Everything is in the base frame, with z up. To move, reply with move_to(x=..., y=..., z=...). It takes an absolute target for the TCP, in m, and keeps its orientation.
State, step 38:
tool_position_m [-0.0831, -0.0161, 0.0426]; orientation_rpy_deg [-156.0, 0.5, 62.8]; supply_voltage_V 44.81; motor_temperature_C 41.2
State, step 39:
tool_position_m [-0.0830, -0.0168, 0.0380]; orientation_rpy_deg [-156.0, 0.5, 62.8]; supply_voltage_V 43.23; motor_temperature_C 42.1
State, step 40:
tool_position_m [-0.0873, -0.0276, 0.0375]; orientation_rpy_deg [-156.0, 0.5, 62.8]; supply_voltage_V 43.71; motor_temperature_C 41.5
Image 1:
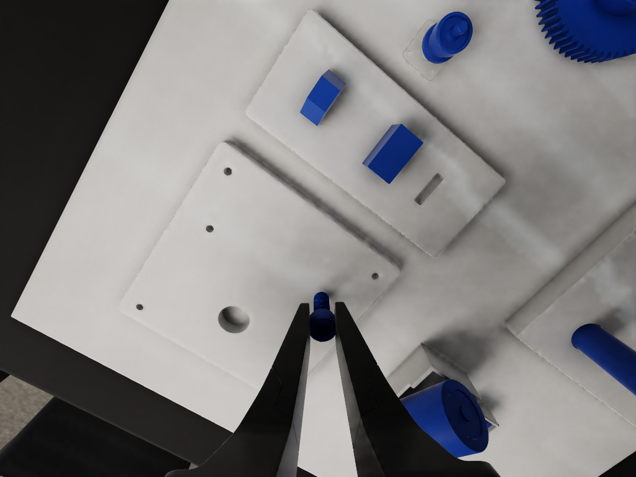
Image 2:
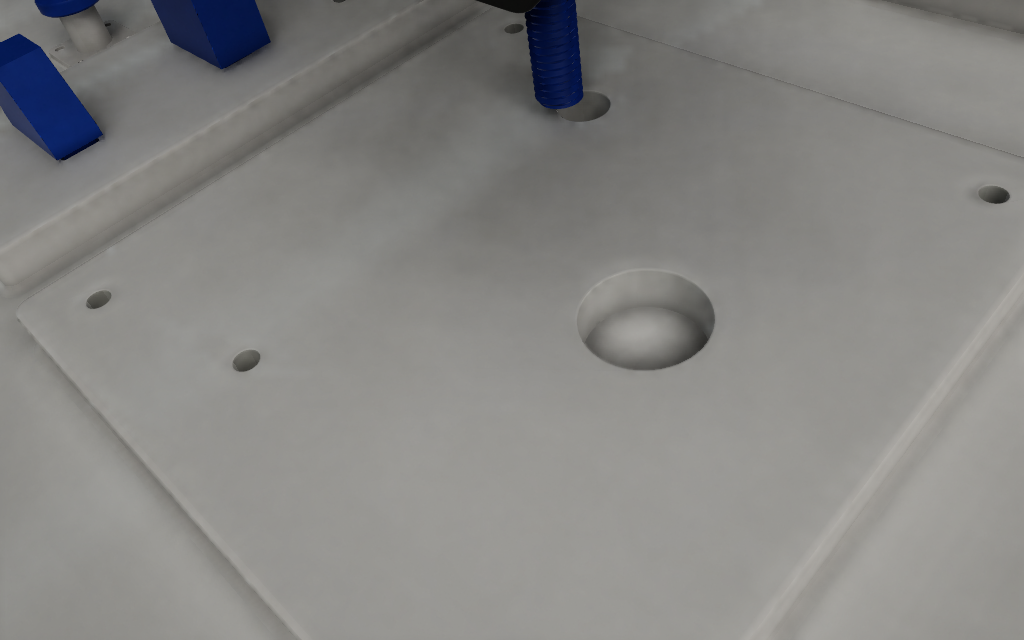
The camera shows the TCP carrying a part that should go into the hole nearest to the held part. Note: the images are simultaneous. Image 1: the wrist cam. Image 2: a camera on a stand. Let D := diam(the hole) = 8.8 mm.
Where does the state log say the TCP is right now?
[-0.0873, -0.0276, 0.0375]

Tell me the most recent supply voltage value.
43.71 V
